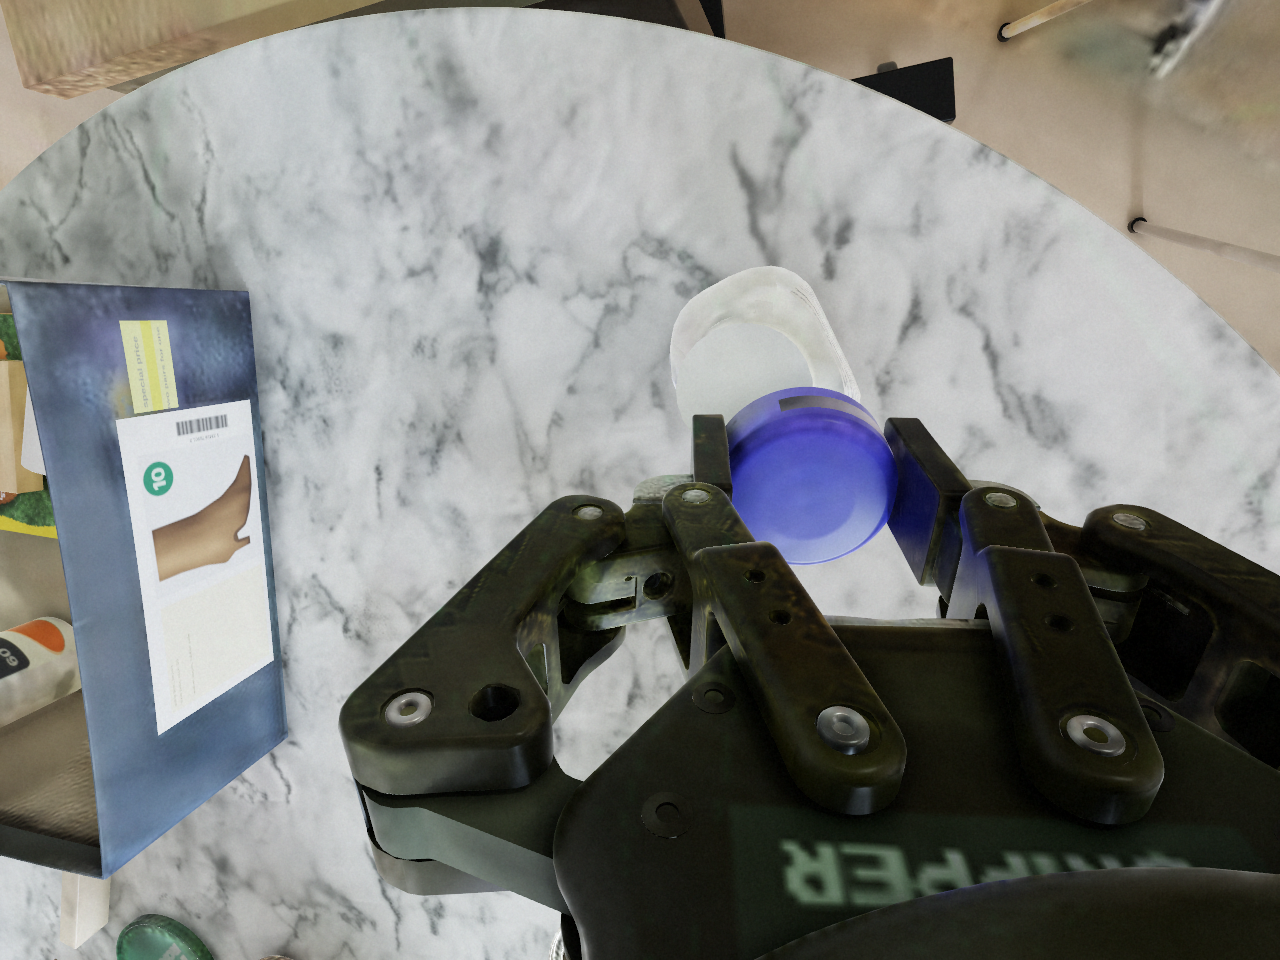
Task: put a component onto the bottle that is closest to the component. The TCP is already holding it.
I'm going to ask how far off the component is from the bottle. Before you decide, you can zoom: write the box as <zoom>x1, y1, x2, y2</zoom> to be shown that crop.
<zoom>580, 160, 1080, 660</zoom>
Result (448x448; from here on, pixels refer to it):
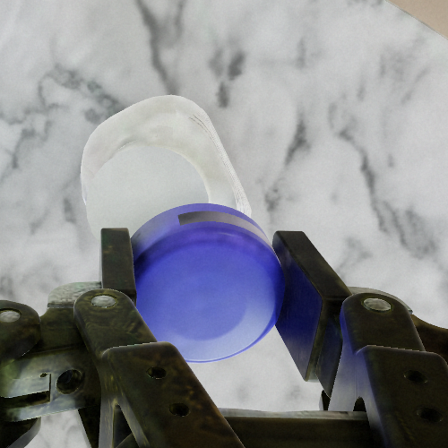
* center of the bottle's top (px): (146, 207)
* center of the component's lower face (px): (194, 269)
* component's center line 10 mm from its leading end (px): (199, 289)
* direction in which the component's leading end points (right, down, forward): [0.05, -0.53, 0.85]

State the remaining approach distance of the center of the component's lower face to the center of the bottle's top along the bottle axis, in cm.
Can't tell exactly when looking along the axis: about 1.2 to 3.2 cm. A look from the side would help.
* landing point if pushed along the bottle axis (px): (197, 256)
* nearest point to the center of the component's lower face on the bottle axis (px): (136, 215)

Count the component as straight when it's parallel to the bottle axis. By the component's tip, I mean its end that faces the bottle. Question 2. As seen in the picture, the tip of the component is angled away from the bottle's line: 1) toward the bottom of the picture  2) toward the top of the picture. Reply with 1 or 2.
2

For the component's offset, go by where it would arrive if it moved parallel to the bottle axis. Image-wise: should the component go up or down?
Up

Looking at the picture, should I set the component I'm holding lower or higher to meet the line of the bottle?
higher

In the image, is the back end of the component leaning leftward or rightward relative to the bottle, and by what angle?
Rightward, 11°

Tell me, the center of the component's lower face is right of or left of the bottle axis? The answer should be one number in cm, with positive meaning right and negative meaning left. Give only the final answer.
1.6

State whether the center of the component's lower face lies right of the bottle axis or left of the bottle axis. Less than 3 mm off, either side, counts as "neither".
right
